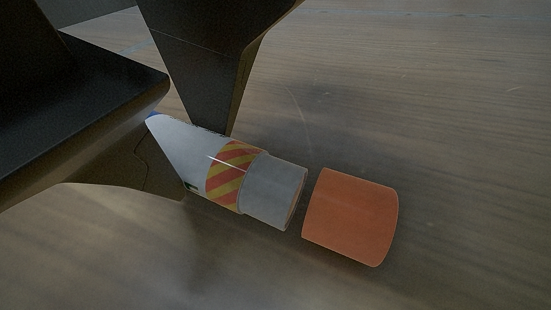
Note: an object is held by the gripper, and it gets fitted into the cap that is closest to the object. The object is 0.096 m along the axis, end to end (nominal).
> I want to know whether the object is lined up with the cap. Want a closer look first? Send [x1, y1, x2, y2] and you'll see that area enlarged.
[100, 30, 380, 310]
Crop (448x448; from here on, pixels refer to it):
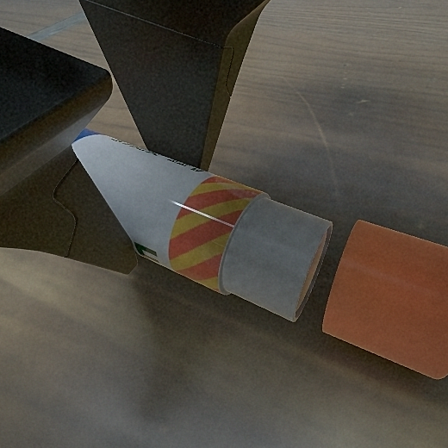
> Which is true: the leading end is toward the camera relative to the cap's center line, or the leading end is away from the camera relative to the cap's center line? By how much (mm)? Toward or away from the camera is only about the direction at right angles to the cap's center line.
Unclear from this view: somewhere between 6.0 mm toward and 5.0 mm away. I'd look again from closer, or from another side.
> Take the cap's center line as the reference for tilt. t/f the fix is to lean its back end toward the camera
false
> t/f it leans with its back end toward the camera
true
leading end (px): [314, 271]
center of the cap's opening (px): [342, 274]
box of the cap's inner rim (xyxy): [323, 223, 358, 327]
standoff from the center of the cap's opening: 5.9 mm
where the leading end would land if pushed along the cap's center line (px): [338, 280]
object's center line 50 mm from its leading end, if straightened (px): [150, 210]
